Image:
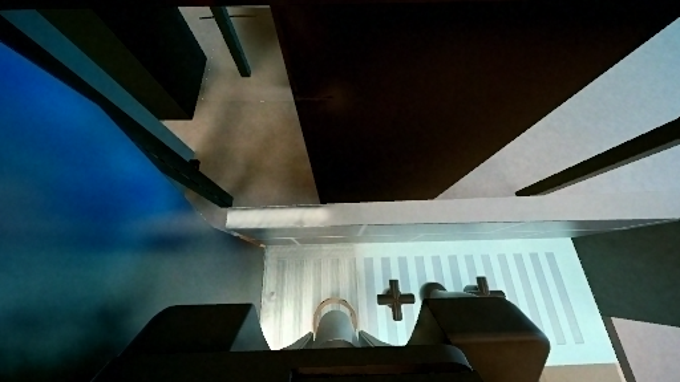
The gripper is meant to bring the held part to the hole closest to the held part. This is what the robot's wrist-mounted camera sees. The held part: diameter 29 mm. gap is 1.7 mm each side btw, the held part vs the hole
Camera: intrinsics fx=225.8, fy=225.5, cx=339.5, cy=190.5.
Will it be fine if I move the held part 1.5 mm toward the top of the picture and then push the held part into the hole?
Yes. It's already straight, so go ahead.
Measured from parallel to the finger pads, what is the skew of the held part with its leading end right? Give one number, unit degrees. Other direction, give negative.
0
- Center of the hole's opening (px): (335, 323)
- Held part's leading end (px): (335, 329)
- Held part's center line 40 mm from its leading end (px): (335, 343)
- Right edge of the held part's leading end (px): (352, 329)
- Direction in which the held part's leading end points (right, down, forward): [-0.03, 0.34, 0.94]
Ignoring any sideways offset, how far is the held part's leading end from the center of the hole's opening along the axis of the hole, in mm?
Hard to tell when looking along the axis: roughly 9 to 34 mm. A look from the side would settle it.
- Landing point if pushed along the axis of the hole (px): (335, 325)
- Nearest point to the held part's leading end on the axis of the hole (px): (335, 327)
